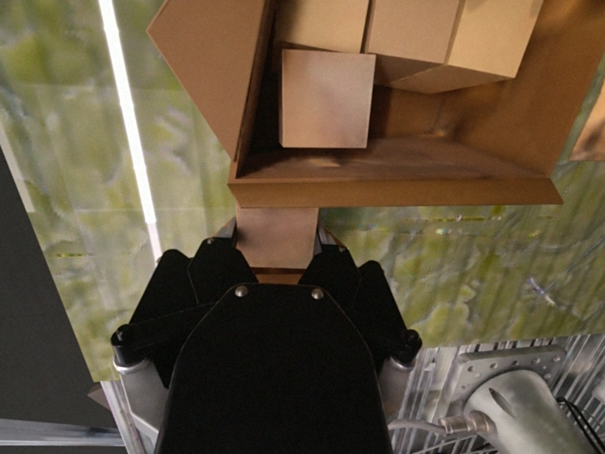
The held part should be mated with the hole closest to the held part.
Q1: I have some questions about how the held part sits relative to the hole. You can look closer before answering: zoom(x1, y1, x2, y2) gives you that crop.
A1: zoom(210, 180, 370, 340)
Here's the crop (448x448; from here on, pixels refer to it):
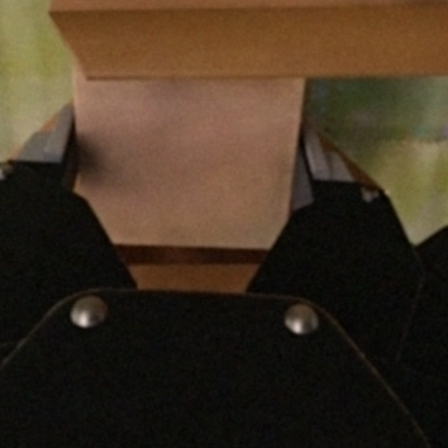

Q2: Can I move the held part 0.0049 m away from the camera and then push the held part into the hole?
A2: No. Tilt the held part's rear end 8° towards the camera, pivoting on its leading end. Roll it 3° counterclockwise, as seen from its rear end. Then make that move, and guide it straight in.

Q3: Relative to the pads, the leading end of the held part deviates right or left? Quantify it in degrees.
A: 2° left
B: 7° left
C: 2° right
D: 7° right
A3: C
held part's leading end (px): (185, 185)
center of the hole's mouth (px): (186, 194)
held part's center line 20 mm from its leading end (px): (188, 132)
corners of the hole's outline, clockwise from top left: (100, 134), (261, 134), (286, 263), (91, 268)
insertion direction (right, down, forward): [-0.11, 0.76, 0.65]
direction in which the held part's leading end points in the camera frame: [-0.10, 0.84, 0.54]
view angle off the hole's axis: 44°

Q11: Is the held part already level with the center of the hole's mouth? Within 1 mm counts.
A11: no
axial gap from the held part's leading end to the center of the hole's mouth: 0.0091 m
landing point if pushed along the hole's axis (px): (184, 204)
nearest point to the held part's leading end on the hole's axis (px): (187, 174)
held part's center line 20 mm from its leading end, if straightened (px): (188, 138)
